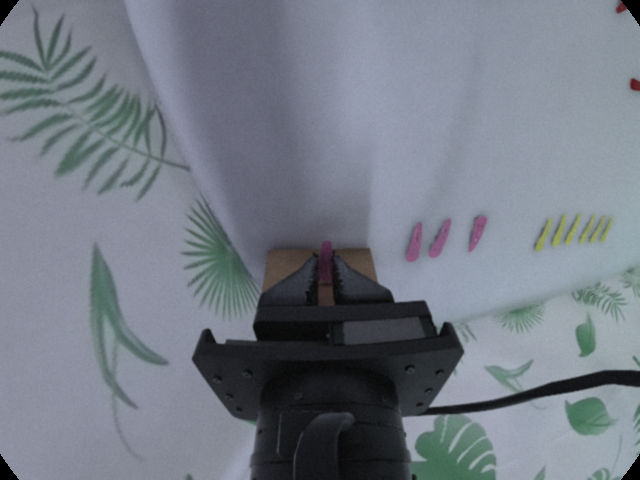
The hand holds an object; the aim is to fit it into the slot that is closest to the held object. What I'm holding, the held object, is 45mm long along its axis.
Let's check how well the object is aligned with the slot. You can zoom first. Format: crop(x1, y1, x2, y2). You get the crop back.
crop(280, 210, 380, 310)
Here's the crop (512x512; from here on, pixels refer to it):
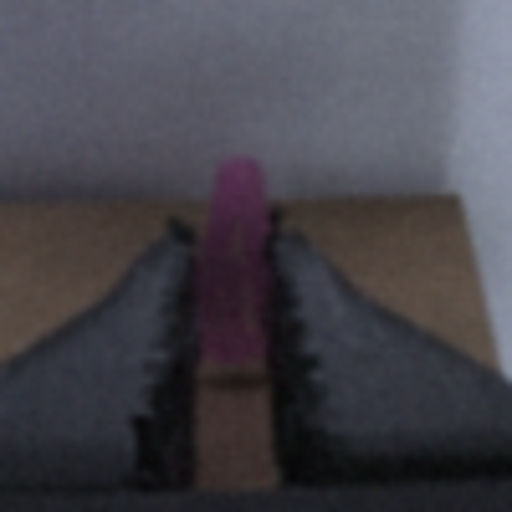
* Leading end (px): (231, 362)
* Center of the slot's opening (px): (230, 383)
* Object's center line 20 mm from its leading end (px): (235, 285)
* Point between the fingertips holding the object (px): (230, 264)
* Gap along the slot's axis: 7.1 mm
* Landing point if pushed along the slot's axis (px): (230, 394)
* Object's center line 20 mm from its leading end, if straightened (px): (231, 264)
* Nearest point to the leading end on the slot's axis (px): (230, 351)
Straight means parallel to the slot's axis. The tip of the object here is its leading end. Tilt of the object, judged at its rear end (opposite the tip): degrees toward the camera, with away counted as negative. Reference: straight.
10°
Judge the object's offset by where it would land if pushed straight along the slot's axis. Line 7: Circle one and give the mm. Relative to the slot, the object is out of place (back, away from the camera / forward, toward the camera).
Forward, toward the camera, 2.2 mm
